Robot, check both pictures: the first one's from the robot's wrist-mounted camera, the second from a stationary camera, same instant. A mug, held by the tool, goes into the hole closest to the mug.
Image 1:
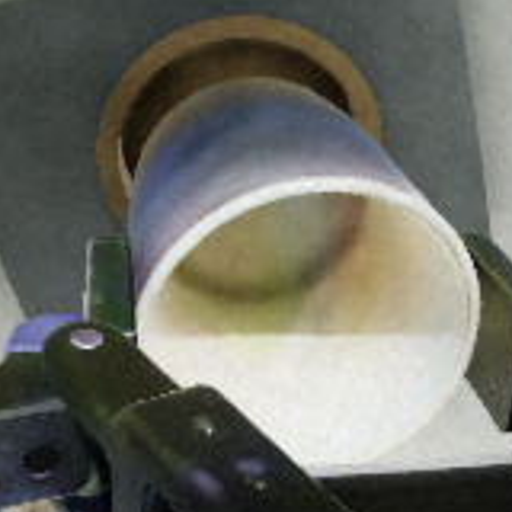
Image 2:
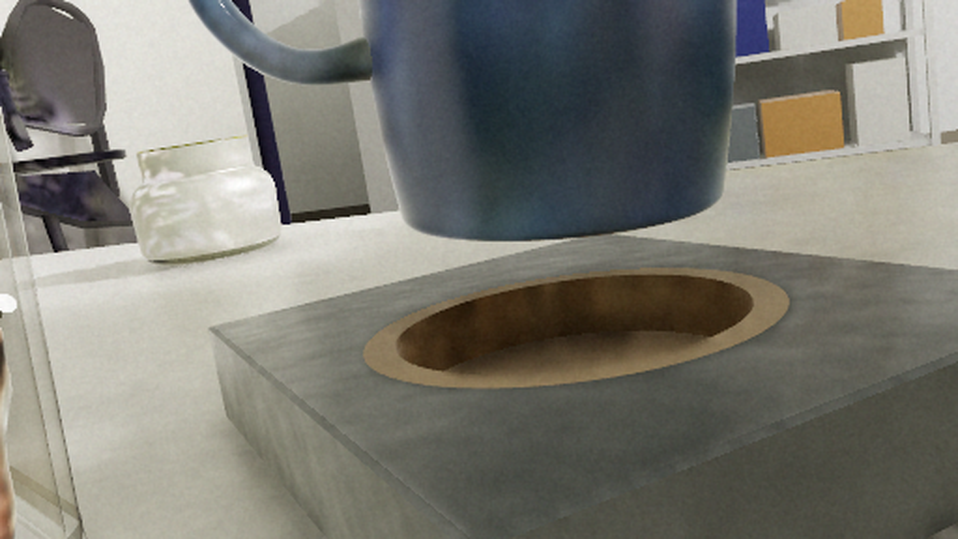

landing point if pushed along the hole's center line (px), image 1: (242, 152)
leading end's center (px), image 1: (249, 186)
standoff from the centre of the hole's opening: 19.2 mm
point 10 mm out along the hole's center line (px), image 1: (244, 172)
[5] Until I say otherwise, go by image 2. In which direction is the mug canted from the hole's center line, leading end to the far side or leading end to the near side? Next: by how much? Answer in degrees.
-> far side, 3°
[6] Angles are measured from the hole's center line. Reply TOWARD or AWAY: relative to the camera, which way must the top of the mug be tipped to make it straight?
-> AWAY
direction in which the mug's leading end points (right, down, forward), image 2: [0.10, 0.97, 0.24]
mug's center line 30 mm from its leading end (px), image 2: (546, 25)
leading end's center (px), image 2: (560, 207)
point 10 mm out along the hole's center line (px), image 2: (562, 260)
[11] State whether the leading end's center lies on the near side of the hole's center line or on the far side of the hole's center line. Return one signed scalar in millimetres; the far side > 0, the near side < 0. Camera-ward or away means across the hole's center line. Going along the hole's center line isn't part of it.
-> -0.1
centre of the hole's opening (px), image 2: (569, 316)
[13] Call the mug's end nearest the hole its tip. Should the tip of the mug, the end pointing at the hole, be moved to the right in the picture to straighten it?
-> Yes
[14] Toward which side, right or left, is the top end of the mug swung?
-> right
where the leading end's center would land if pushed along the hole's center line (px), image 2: (575, 316)
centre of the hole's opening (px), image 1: (241, 155)
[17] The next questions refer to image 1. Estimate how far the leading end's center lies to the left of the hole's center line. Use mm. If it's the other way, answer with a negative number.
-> -0.5
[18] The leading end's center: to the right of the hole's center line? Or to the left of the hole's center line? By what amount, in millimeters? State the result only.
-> right, 0.5 mm
